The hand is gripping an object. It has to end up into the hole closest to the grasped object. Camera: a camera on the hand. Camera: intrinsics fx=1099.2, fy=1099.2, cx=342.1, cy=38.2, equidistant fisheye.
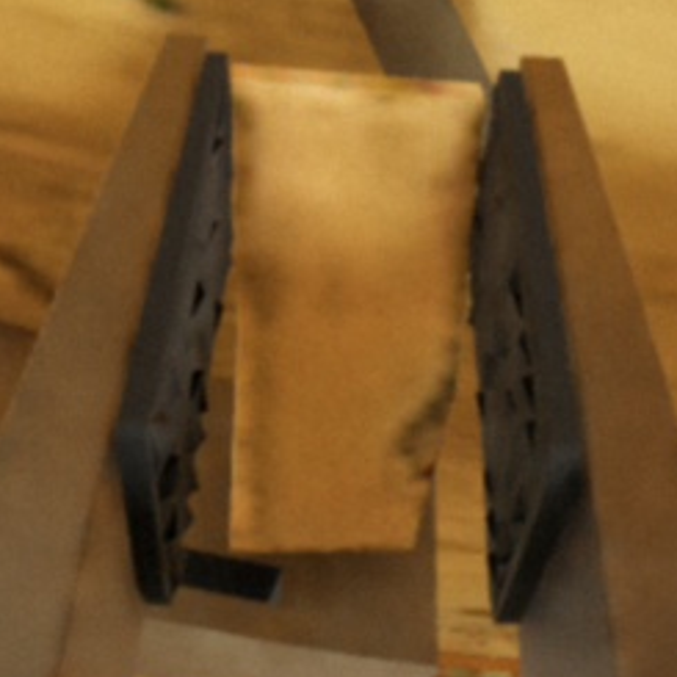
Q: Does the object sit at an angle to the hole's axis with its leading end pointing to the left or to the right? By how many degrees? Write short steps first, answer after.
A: Leading end at [321, 545]
50 mm back along its center line: [348, 281]
If it were straight, that would be at [438, 288]
The difference has a component of 87.1 px to the left
At about 9.51 px/mm, that's 87.1 / 9.51 = 9.2 mm
Its back end leans asin(9.2 / 50) = 11° that way, so its leading end points to the right
Final answer: Right, 11°
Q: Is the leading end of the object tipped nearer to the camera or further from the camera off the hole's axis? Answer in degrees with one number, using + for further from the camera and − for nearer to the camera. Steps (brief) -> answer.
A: If it were straight, the object would be seen about 36° from end-on
It's seen about 33° from end-on
Its back end leans 36 - 33 = 3° nearer to the camera, so its leading end points further from the camera
Final answer: 3
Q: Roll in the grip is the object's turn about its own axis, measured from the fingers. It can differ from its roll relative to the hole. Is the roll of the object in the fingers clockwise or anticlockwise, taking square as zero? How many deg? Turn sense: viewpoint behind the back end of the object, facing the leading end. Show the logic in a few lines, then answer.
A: Across its leading end, its midline runs from [230, 546] to [411, 542]
Square in the fingers, that would run from [230, 538] to [412, 550]
So it's rolled about 7° anticlockwise
Final answer: Anticlockwise, 7°
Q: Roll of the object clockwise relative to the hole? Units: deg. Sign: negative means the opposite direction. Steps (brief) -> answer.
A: Across its leading end, its midline runs from [230, 546] to [411, 542]
Matched to the hole, that would run from [230, 537] to [412, 551]
So it's rolled about 7° anticlockwise
Final answer: -7
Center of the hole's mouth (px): [182, 566]
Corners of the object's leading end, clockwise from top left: [230, 537], [410, 533], [412, 550], [230, 555]
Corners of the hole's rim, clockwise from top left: [88, 525], [282, 567], [279, 605], [79, 561]
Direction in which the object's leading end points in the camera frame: [-0.07, 0.86, 0.50]
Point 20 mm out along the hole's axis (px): [206, 488]
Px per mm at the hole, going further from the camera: 5.7
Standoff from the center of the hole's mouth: 12.4 mm
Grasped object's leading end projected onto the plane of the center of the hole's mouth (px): [300, 590]
